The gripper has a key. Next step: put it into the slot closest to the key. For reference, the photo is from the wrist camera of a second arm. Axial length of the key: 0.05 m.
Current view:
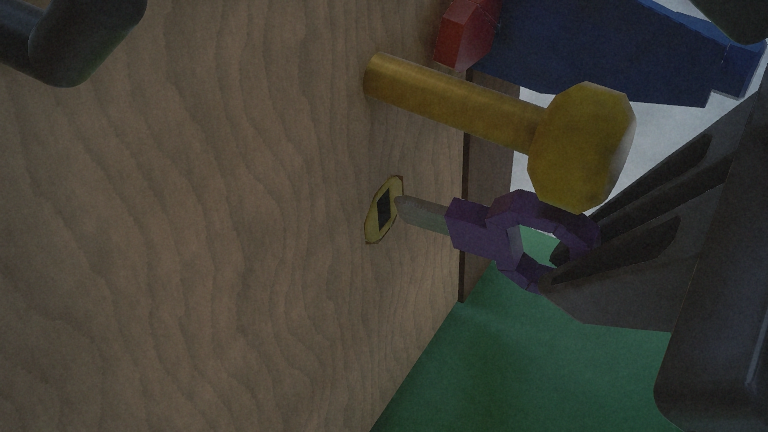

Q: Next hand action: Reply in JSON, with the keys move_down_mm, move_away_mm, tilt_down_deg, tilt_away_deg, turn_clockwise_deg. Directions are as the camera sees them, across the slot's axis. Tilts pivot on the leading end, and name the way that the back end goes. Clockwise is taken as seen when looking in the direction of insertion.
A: {"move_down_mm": 2.1, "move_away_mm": 8.1, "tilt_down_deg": 7, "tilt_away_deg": 4, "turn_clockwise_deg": 12}

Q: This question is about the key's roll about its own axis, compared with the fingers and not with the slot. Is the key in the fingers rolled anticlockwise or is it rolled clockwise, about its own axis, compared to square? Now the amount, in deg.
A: Anticlockwise, 2 degrees
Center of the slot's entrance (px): [383, 209]
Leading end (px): [397, 206]
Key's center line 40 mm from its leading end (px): [553, 251]
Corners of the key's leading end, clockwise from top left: [395, 193], [402, 212], [398, 219], [391, 200]
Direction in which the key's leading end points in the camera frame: [-0.87, -0.26, 0.43]
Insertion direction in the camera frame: [-0.85, -0.38, 0.37]
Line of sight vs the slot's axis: 68 degrees

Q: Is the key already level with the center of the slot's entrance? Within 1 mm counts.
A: No
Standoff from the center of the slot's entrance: 6.1 mm
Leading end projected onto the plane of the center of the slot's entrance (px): [376, 197]
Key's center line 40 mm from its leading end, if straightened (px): [548, 273]
